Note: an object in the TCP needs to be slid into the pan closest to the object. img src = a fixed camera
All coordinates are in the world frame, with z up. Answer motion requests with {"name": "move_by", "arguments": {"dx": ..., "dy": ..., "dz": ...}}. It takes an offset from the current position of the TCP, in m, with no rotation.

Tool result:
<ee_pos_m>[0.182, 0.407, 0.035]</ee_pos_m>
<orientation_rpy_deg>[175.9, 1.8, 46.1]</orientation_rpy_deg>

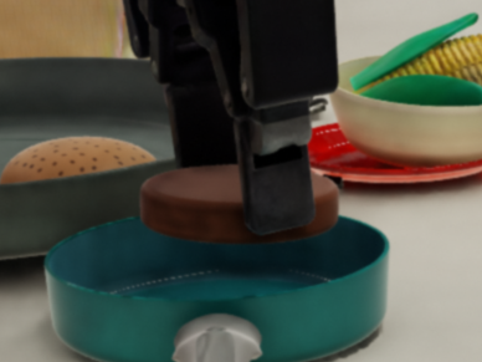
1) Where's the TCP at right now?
[0.182, 0.407, 0.035]
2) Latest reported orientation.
[175.9, 1.8, 46.1]
